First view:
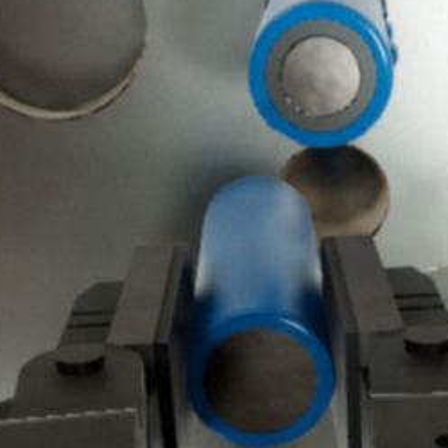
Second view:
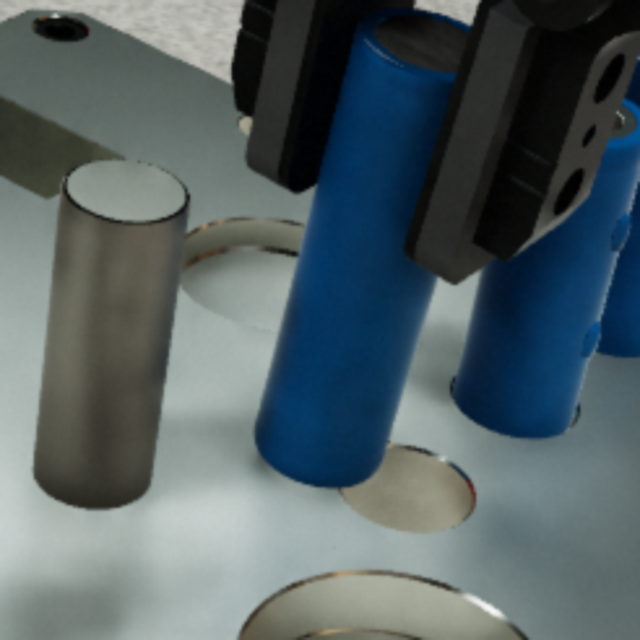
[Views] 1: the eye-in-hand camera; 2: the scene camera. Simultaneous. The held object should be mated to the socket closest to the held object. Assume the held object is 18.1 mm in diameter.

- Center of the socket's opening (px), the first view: (332, 197)
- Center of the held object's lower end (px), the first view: (258, 227)
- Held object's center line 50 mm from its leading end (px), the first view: (259, 339)
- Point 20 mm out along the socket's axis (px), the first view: (332, 235)
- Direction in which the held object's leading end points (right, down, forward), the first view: [-0.09, -0.37, 0.92]
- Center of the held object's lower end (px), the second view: (317, 447)
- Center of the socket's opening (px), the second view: (406, 487)
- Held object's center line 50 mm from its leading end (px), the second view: (403, 138)
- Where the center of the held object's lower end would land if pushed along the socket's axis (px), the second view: (315, 459)
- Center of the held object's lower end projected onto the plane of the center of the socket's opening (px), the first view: (259, 223)

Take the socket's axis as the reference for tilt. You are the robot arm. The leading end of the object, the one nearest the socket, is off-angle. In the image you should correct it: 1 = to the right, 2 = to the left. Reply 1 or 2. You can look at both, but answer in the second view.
1

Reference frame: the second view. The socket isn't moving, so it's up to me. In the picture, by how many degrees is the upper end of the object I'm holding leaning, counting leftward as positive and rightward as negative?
-3.4°

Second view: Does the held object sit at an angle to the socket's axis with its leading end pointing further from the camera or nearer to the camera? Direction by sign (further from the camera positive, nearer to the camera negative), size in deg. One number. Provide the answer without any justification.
0.7

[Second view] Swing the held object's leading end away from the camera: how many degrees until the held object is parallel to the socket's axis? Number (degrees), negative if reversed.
-0.7

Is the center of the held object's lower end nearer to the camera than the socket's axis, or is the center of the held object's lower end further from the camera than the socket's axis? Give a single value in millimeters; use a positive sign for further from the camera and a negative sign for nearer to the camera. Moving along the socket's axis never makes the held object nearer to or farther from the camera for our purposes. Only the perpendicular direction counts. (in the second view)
2.0

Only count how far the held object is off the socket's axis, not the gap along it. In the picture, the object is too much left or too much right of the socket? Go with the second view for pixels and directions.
Too much left

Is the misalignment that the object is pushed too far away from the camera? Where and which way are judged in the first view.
Yes

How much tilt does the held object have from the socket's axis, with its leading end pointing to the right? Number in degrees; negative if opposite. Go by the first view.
-3.2

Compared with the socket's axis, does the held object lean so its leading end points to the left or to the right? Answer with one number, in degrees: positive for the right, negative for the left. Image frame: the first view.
-3.2
